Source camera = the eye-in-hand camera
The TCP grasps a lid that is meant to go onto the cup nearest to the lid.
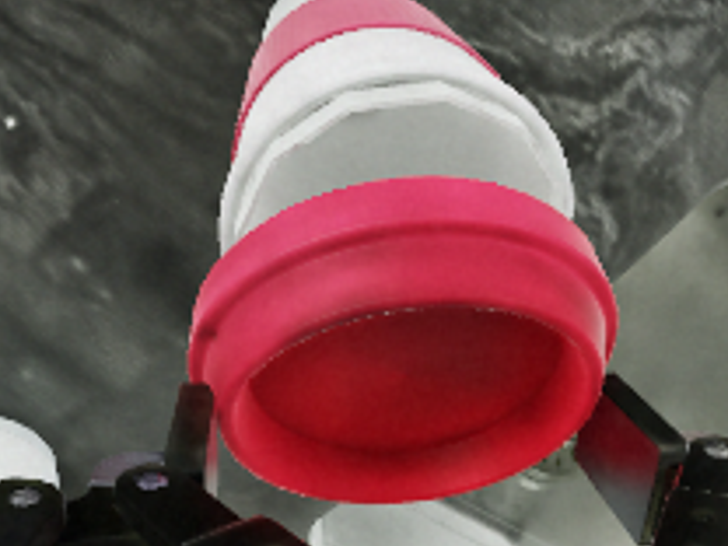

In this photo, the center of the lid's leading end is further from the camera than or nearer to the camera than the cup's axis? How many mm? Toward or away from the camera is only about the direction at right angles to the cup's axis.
further, 4.4 mm
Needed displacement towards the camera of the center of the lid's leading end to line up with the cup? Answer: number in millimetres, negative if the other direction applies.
+4.4
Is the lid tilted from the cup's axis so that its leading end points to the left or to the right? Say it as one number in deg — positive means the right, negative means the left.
+5
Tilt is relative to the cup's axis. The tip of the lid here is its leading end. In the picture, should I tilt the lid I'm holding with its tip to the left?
Yes
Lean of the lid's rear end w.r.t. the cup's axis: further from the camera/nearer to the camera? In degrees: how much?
further, 13 degrees
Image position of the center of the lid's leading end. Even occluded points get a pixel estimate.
(401, 332)
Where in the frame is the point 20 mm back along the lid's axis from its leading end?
(412, 410)
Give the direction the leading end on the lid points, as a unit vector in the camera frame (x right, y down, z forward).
[-0.03, -0.67, 0.74]
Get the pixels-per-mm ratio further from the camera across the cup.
3.5
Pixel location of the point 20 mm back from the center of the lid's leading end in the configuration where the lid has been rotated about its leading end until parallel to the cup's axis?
(416, 394)
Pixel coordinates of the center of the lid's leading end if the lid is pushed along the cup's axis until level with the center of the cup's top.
(387, 277)
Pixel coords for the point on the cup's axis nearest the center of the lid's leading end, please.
(424, 310)
